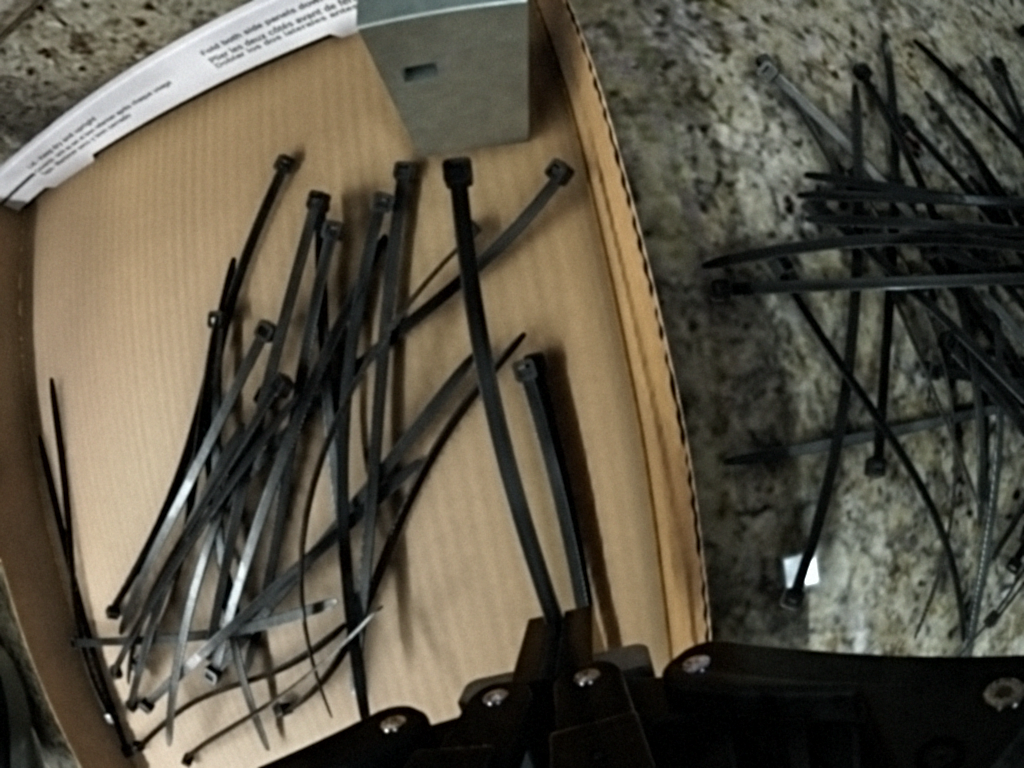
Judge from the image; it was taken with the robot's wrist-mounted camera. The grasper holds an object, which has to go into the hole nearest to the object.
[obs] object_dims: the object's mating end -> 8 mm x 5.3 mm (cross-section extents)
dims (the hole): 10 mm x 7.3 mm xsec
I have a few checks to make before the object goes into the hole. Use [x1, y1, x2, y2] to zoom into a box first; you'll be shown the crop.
[260, 0, 600, 340]
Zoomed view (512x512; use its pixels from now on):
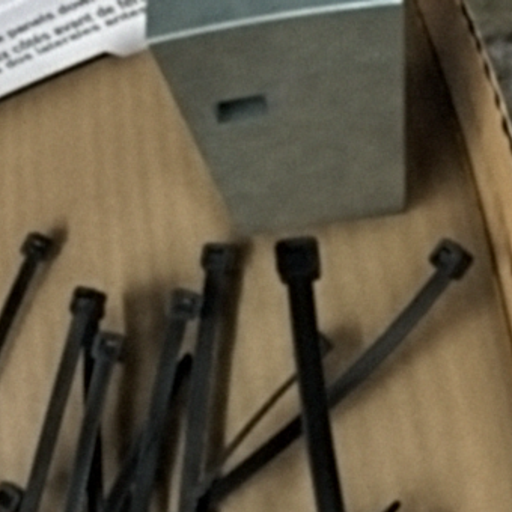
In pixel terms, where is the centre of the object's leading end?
(293, 240)
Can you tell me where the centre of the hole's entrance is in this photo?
(240, 109)
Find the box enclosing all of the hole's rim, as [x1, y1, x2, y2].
[209, 93, 270, 124]
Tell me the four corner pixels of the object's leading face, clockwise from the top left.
(271, 239), (313, 228), (315, 241), (275, 251)
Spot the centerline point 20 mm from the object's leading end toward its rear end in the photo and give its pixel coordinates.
(322, 344)
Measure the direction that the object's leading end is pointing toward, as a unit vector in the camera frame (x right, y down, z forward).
[-0.26, -0.96, 0.03]
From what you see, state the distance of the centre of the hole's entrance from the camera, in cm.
15.5 cm
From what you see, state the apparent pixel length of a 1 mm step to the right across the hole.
5.5
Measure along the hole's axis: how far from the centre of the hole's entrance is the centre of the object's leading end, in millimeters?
29.6 mm
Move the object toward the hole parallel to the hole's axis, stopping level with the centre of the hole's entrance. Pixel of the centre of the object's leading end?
(280, 102)
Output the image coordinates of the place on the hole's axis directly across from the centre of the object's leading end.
(251, 247)
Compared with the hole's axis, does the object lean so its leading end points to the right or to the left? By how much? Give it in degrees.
8° left
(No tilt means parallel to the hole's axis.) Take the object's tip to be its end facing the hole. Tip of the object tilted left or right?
Left
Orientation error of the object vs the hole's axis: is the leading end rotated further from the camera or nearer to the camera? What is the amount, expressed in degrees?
2° further
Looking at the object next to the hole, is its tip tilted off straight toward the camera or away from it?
Its tip is tilted off away from the camera.
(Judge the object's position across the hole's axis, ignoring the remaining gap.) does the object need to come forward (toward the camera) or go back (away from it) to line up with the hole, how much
back, 1.0 mm
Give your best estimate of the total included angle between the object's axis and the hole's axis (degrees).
8
